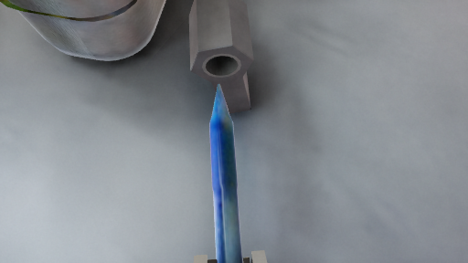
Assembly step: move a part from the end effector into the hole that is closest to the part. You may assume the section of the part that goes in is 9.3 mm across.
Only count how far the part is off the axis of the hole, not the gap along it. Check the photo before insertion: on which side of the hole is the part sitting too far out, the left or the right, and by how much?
The left, 1.8 mm
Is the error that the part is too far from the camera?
Yes
